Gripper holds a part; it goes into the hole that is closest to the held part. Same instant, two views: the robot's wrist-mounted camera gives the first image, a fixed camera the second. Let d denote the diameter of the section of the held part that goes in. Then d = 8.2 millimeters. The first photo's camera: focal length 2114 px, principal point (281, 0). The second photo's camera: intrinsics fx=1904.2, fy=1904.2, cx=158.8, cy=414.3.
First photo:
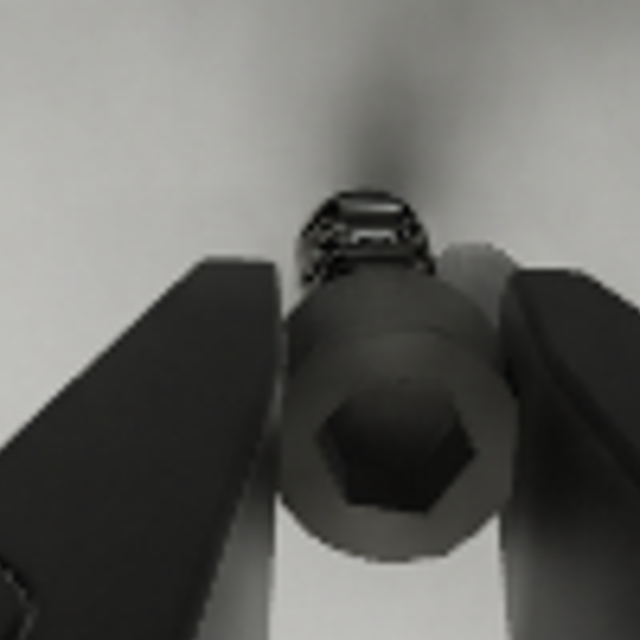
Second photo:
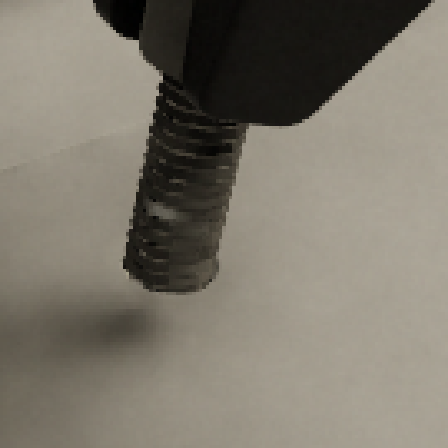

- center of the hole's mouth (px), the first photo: (474, 315)
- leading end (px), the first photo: (361, 250)
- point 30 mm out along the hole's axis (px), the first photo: (519, 413)
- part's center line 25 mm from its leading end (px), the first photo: (390, 417)
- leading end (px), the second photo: (166, 272)
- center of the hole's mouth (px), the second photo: (170, 263)
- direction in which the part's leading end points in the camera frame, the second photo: [-0.19, 0.82, 0.53]
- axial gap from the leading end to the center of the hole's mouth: 5 mm
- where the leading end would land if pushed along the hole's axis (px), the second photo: (164, 320)
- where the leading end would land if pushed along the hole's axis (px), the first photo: (359, 238)
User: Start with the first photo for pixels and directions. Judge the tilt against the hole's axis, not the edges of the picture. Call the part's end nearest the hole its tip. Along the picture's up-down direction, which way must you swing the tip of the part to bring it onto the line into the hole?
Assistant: Downward
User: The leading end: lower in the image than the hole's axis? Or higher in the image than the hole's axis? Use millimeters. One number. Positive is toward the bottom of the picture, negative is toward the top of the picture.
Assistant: -5
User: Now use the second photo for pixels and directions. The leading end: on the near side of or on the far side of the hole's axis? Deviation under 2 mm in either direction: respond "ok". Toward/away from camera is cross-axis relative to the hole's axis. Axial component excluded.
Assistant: near side
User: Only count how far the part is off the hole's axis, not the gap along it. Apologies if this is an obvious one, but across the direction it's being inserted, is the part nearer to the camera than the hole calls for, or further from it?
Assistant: nearer
